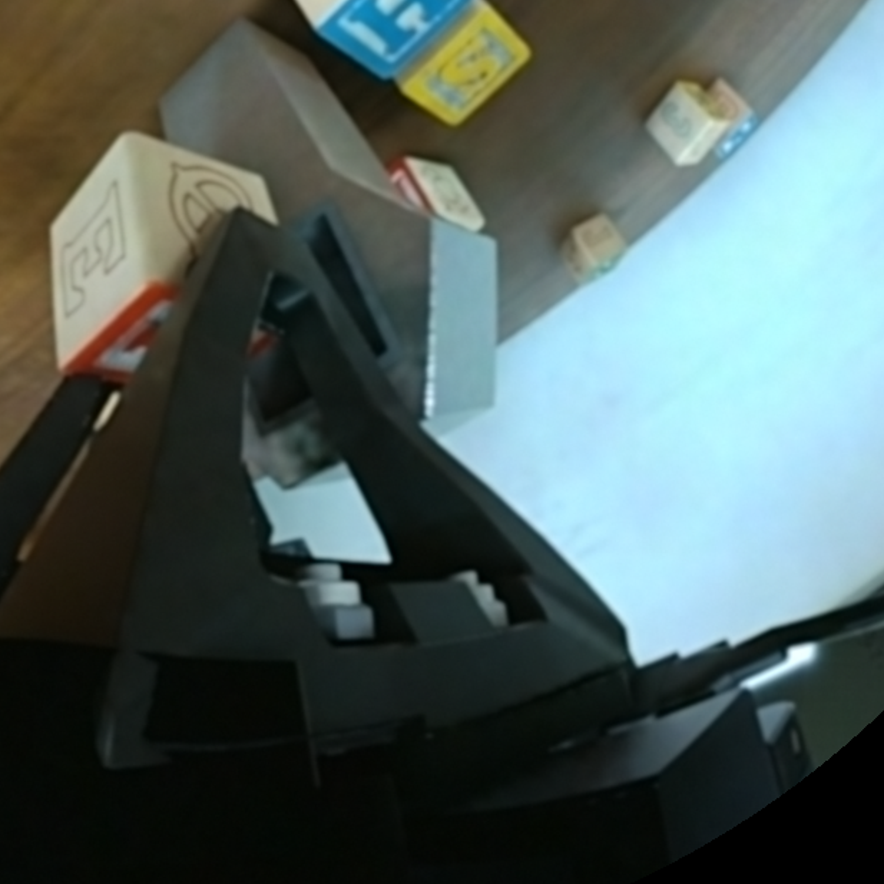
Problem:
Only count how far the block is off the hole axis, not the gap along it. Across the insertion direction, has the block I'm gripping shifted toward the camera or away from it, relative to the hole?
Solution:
It has shifted away from the camera.

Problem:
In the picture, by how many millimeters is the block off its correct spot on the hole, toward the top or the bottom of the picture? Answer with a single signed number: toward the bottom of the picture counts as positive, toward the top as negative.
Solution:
-4 mm

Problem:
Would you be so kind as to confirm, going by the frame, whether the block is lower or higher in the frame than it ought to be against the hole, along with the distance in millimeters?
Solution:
Higher, 4 mm

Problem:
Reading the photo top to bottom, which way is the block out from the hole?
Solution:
Toward the top

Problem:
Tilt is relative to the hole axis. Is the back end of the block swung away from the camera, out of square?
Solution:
Yes

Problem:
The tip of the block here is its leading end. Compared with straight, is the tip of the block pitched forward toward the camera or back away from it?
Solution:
The tip is pitched forward toward the camera.

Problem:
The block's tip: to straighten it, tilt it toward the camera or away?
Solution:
Away, by 8°.
